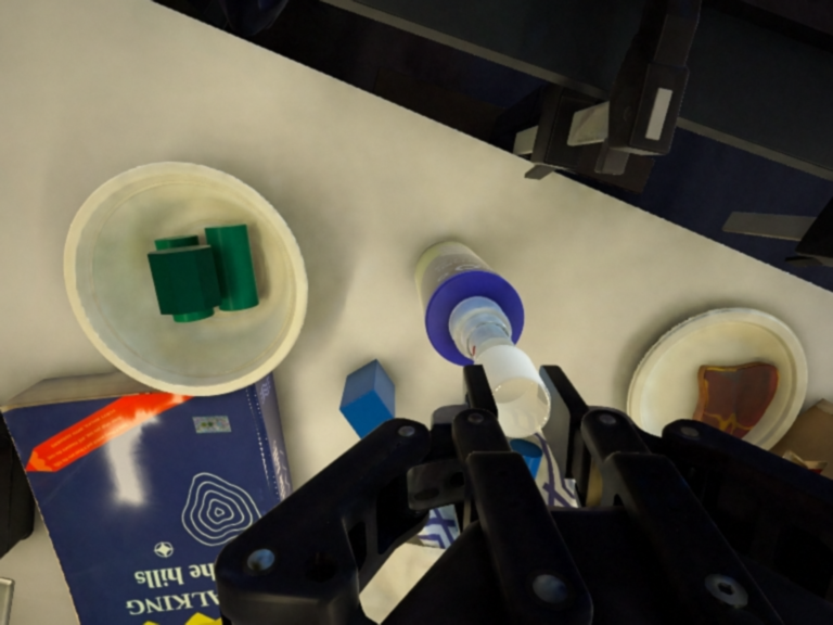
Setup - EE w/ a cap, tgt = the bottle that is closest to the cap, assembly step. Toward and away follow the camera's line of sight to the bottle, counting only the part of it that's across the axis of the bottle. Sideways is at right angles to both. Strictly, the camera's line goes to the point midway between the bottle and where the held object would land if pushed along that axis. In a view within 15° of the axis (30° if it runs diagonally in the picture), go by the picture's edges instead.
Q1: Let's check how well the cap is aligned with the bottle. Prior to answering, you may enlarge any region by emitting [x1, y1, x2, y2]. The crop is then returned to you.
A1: [420, 290, 570, 440]
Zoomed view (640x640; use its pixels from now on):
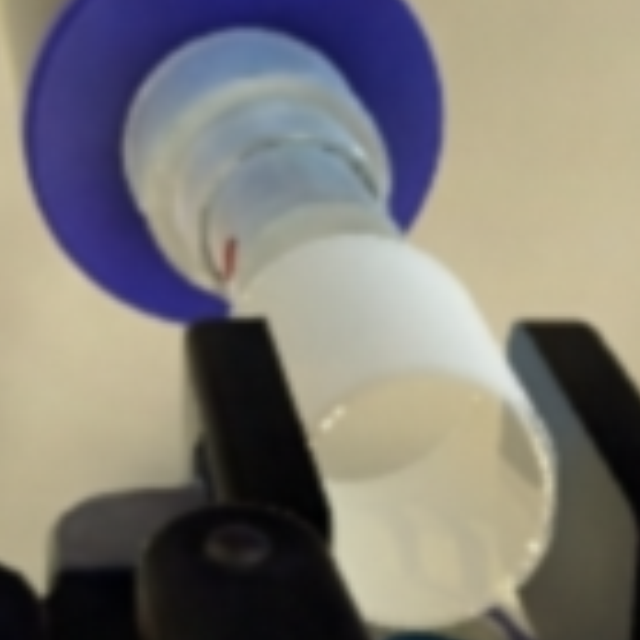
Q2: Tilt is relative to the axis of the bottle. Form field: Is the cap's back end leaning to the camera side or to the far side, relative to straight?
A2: The back end leans 4.6° to the camera side.
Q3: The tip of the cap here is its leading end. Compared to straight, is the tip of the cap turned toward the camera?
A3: No
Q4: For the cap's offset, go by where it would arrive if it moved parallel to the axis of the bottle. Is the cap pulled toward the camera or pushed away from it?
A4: pushed
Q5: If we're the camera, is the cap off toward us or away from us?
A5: away from us
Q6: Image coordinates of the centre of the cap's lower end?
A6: [351, 363]
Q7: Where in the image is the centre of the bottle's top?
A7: [327, 285]
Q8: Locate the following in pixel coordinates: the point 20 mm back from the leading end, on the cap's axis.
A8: [393, 445]
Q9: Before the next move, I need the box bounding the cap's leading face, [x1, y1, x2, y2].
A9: [218, 235, 484, 489]
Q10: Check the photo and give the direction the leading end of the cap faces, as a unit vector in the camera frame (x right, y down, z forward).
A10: [0.01, -0.20, 0.98]
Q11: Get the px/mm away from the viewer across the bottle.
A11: 9.7
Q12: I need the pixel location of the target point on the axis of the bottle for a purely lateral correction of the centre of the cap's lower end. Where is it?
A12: [346, 319]
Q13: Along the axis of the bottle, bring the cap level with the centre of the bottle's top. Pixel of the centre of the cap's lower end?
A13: [332, 328]
